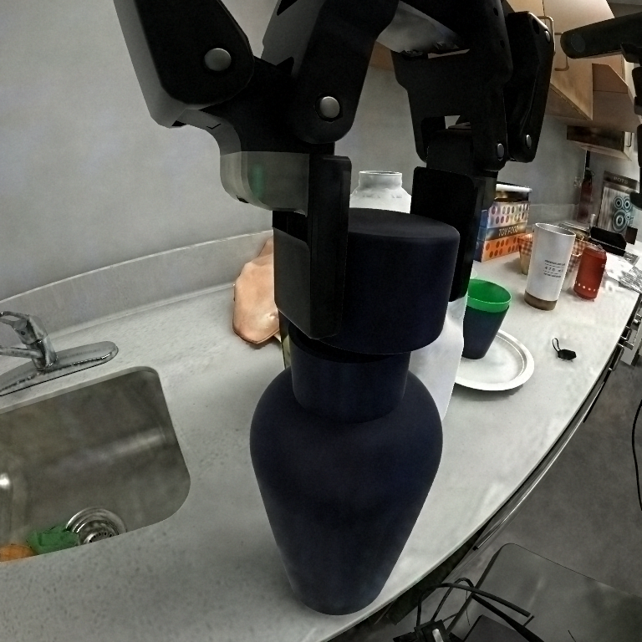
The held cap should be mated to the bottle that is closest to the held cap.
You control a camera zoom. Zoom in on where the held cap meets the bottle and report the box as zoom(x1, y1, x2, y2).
zoom(240, 130, 530, 420)
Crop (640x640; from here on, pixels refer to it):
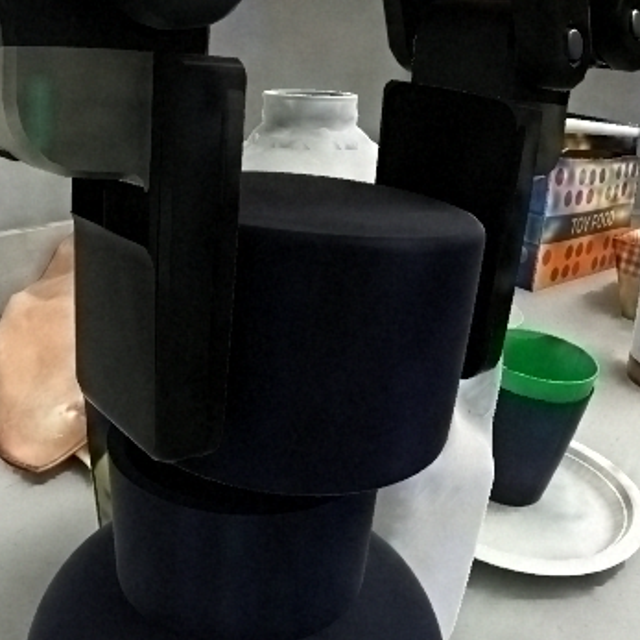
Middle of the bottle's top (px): x=245, y=433
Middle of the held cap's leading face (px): x=284, y=409
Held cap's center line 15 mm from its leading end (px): x=295, y=297
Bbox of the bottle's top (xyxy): [106, 374, 382, 514]
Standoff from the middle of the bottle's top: 4 mm
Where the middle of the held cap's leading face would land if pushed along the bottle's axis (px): x=282, y=435

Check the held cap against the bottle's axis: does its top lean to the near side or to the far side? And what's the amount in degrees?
2° to the far side

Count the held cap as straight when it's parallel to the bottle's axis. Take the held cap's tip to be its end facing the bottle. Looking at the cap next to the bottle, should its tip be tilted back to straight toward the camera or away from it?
Its tip should be tilted back away from the camera.

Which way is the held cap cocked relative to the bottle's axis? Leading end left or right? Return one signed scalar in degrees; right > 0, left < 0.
-3

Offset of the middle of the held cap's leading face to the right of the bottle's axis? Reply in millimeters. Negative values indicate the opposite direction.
5
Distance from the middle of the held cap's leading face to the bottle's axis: 5 mm
